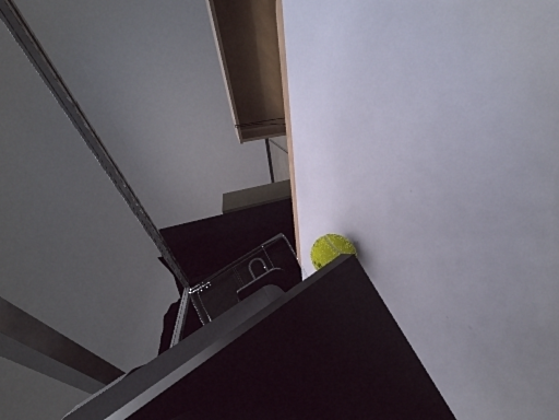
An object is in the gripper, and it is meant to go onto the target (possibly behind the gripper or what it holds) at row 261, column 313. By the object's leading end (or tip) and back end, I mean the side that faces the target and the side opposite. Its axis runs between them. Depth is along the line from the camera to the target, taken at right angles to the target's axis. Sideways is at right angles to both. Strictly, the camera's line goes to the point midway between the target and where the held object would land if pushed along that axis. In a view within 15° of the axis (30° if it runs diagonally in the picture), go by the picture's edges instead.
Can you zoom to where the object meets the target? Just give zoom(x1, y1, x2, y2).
zoom(200, 200, 410, 410)
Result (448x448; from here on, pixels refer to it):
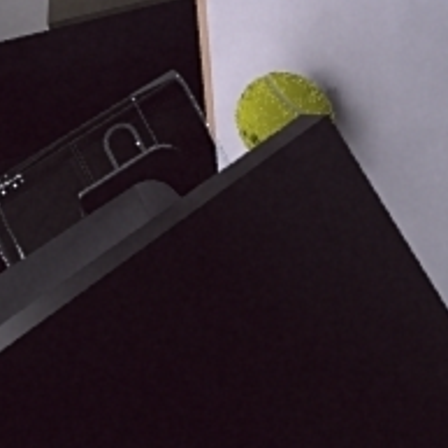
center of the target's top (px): [241, 131]
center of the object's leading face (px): [177, 151]
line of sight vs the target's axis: 74°
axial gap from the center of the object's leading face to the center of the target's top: 47.4 mm
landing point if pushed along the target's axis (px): [242, 130]
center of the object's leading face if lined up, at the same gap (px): [177, 152]

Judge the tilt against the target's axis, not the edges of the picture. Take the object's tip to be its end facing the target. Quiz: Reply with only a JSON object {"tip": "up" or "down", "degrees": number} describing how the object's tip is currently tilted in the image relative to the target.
{"tip": "up", "degrees": 15}

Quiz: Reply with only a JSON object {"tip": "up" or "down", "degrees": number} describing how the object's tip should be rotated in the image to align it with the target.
{"tip": "down", "degrees": 15}

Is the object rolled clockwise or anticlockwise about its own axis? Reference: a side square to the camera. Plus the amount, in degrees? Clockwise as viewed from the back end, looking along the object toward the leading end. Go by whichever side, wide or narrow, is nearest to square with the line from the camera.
11° clockwise

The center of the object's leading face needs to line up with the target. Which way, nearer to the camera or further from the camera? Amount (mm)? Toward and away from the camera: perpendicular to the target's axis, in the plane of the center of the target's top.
Unclear from this view: somewhere between 6.0 mm nearer and 18.0 mm further. I'd look again from closer, or from another side.
